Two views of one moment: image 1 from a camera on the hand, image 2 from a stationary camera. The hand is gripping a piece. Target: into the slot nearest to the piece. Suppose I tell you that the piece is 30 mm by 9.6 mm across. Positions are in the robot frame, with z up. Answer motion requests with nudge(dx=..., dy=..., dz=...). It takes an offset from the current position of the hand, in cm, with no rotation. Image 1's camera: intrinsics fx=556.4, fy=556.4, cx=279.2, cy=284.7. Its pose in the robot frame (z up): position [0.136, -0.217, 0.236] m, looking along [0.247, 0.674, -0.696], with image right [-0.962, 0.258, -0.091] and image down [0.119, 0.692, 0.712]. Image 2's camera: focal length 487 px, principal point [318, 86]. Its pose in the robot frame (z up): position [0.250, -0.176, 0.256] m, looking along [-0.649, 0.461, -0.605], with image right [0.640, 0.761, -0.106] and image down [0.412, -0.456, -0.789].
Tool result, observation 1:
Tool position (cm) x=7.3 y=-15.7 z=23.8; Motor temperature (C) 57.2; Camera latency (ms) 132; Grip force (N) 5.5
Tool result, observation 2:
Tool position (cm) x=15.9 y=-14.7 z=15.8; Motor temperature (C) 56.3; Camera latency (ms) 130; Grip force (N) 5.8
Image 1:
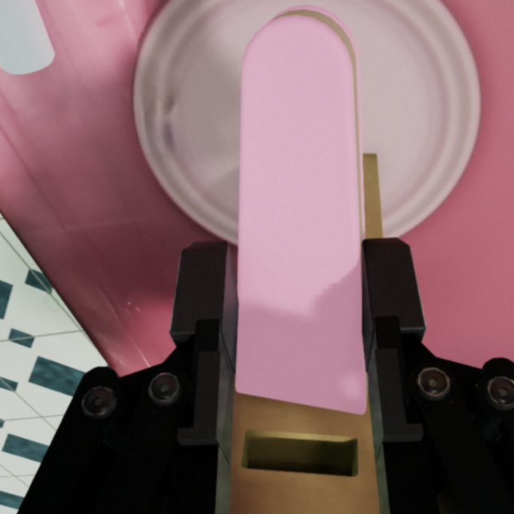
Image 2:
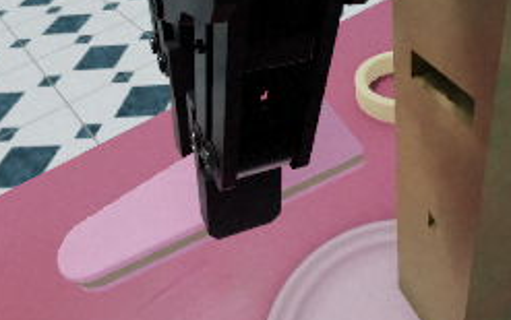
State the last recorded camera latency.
130 ms
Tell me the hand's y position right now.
-14.7 cm
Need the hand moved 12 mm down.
nudge(dx=0.0, dy=0.0, dz=-1.2)
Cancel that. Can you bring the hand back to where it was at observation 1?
nudge(dx=-8.6, dy=-1.0, dz=8.0)
